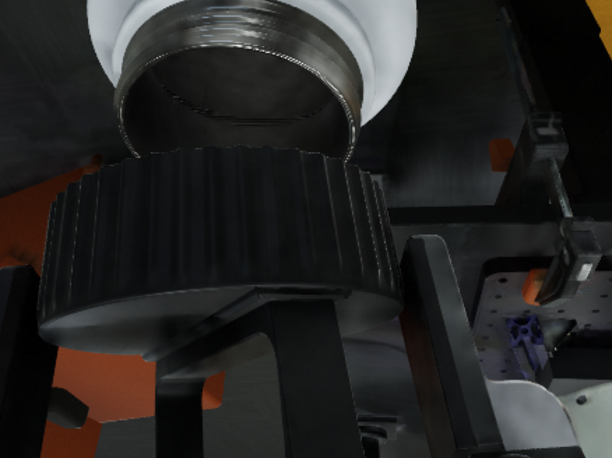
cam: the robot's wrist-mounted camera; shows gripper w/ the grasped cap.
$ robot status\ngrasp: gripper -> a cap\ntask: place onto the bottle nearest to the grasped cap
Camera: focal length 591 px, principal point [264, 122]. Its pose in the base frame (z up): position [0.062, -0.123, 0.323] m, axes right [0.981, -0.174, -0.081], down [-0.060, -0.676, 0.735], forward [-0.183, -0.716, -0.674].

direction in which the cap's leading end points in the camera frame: [-0.07, -0.88, 0.47]

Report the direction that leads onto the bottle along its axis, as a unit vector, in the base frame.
[0.00, 0.00, -1.00]
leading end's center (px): [220, 214]
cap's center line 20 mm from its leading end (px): [224, 312]

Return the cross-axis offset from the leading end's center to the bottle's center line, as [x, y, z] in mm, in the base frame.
[0.4, -0.7, 0.0]

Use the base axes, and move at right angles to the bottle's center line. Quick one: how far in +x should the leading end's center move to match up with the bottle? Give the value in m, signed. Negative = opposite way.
0.0004
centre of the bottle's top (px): [235, 135]

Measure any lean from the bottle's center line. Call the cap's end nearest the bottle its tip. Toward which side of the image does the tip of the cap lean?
Left

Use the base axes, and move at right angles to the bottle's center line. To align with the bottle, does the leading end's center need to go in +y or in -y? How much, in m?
0.0007 m -y
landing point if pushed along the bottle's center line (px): [233, 134]
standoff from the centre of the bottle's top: 0.0229 m

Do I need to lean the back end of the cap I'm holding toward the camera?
Yes.

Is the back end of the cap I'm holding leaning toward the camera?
No.
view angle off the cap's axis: 70.3°
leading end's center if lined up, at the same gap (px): [223, 216]

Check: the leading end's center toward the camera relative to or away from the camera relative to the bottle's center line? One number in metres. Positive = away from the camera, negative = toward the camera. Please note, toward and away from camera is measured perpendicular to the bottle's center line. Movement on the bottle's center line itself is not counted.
-0.0005
